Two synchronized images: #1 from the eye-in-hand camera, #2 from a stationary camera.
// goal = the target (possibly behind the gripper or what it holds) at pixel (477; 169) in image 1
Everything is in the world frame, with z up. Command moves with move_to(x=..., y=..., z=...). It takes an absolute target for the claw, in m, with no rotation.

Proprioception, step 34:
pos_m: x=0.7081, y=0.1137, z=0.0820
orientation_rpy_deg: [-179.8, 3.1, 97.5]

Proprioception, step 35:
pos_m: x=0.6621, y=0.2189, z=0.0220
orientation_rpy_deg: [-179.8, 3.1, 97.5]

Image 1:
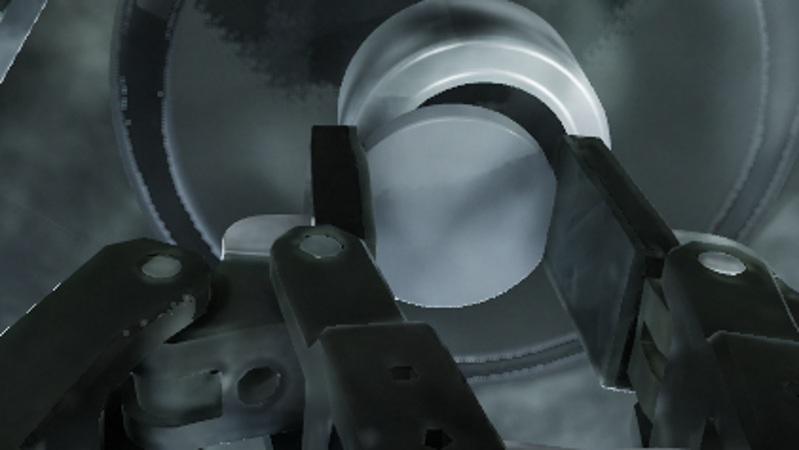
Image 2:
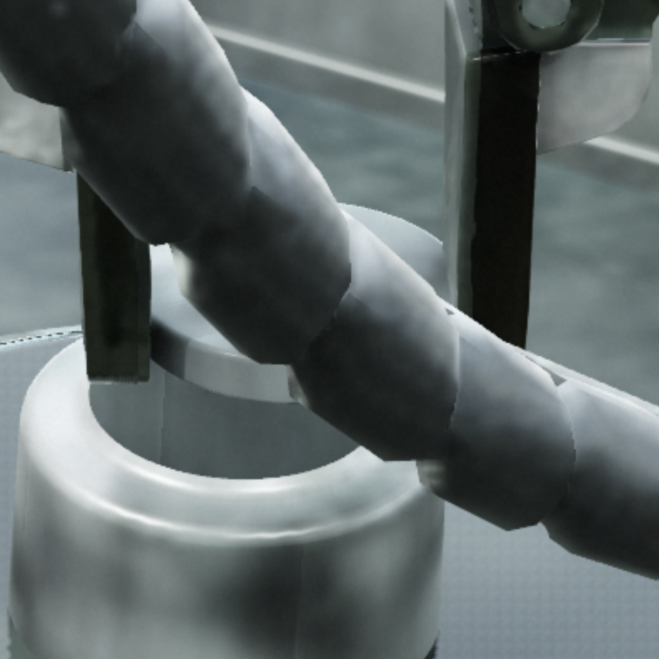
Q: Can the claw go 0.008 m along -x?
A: move_to(x=0.6541, y=0.2189, z=0.0220)
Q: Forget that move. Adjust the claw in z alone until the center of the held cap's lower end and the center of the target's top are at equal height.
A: move_to(x=0.6621, y=0.2189, z=0.0143)
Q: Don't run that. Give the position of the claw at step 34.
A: x=0.7081, y=0.1137, z=0.0820
